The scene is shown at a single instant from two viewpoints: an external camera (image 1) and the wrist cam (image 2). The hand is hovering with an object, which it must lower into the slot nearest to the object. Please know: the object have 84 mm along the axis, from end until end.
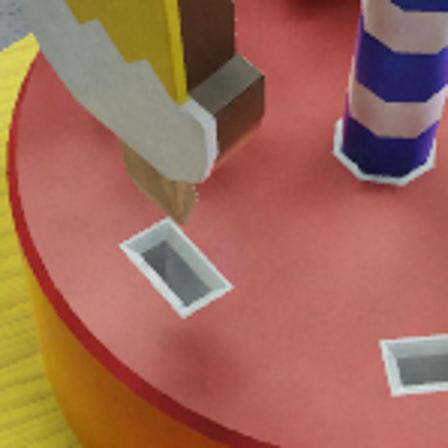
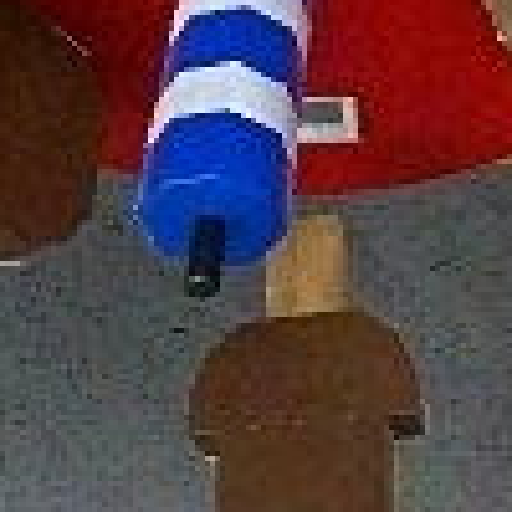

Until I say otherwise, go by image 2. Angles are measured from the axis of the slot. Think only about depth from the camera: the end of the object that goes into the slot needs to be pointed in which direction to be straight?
Away from the camera

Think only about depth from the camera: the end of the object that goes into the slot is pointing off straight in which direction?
Toward the camera

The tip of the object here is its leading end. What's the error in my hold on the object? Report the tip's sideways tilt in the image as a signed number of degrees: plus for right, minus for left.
-4°

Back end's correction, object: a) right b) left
b

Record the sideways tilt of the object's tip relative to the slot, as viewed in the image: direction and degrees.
Left, 4°

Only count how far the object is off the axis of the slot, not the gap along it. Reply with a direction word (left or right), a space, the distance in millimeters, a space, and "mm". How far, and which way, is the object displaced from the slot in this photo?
right 1.7 mm

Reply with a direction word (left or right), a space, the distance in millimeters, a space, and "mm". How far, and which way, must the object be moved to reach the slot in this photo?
left 1.7 mm

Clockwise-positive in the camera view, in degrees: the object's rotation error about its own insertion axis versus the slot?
-7°

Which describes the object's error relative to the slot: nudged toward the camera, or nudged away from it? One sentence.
It's nudged away from the camera.
